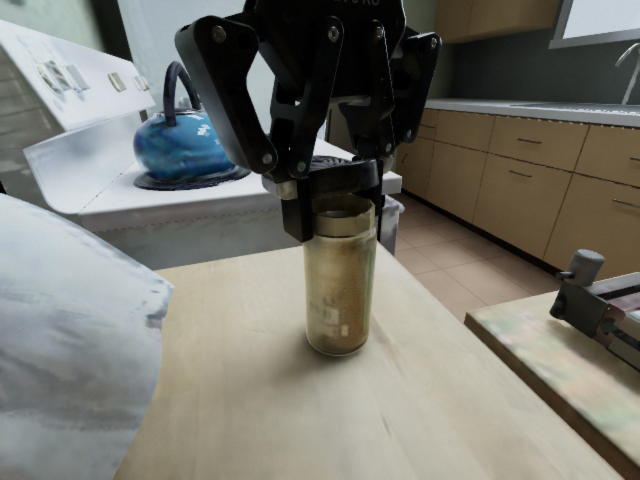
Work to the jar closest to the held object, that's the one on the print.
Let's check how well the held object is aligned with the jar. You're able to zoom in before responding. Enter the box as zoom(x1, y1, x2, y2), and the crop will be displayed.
zoom(270, 130, 390, 250)
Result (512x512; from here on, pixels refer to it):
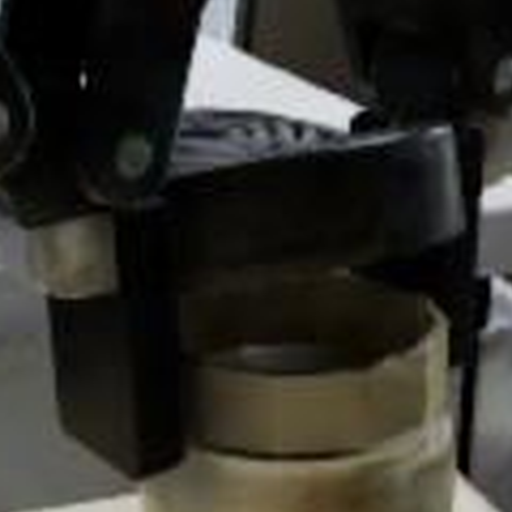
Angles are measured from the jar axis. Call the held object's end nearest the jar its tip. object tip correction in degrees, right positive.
-10
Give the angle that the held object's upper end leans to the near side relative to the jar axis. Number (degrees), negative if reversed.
-11
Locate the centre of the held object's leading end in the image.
[289, 265]
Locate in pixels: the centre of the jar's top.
[294, 317]
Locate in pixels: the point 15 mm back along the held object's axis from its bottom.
[271, 155]
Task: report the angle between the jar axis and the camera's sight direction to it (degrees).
70°
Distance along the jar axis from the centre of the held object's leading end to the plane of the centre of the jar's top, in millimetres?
8.0 mm
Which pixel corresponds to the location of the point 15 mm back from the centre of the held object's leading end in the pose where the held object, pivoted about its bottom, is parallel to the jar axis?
[290, 156]
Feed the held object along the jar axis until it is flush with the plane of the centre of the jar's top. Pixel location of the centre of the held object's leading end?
[289, 319]
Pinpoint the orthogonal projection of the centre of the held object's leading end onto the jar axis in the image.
[294, 263]
